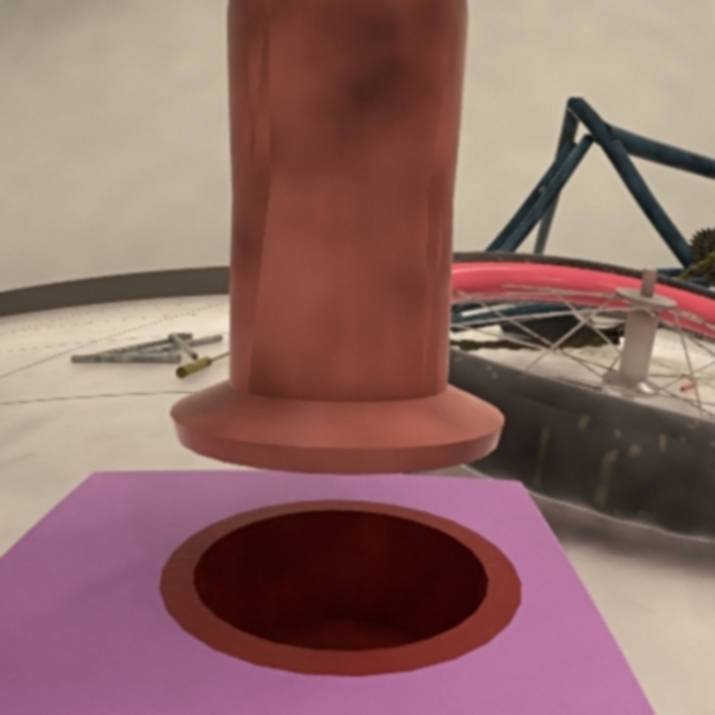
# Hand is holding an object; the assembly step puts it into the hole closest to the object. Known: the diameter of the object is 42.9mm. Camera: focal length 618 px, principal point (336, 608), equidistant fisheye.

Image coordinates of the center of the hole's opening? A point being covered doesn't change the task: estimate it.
(341, 565)
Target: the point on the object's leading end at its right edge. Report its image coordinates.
(495, 432)
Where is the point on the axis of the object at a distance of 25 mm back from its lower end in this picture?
(341, 234)
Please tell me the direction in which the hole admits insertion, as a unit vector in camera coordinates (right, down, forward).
[-0.02, 0.85, 0.52]
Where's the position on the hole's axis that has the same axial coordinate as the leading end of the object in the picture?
(344, 420)
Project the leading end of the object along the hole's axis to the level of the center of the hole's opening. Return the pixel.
(334, 571)
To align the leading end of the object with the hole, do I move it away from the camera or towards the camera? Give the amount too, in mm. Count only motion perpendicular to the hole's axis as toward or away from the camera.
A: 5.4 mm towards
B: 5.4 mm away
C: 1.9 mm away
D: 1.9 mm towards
C
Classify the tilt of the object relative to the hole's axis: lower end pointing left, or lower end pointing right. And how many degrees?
0 degrees
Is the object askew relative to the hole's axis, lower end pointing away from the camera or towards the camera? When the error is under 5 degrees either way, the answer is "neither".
neither
